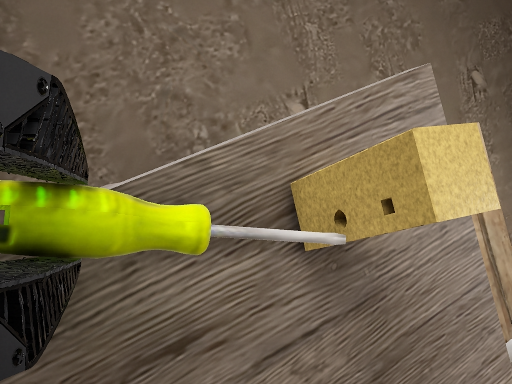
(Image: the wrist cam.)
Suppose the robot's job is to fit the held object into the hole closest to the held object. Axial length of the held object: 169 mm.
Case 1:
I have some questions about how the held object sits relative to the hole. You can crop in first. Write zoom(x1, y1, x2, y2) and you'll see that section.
zoom(280, 180, 390, 290)
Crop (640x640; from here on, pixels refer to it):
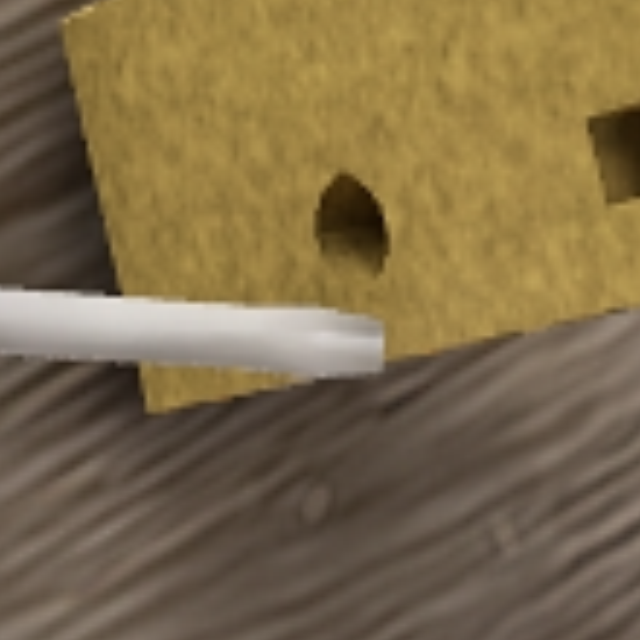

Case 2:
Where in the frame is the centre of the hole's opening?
(351, 232)

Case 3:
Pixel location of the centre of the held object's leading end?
(379, 346)

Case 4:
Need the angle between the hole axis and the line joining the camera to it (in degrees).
52°

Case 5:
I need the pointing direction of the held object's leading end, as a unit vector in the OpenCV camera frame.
[0.87, 0.10, 0.48]

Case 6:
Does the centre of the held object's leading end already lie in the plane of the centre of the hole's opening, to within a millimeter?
yes

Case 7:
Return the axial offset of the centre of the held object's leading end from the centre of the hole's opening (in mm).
0.5 mm

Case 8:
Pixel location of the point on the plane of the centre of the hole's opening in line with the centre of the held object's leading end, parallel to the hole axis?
(384, 345)

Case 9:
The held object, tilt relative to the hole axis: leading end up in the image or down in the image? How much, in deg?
down, 12°

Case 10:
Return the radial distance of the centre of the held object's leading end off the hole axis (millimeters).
9.8 mm
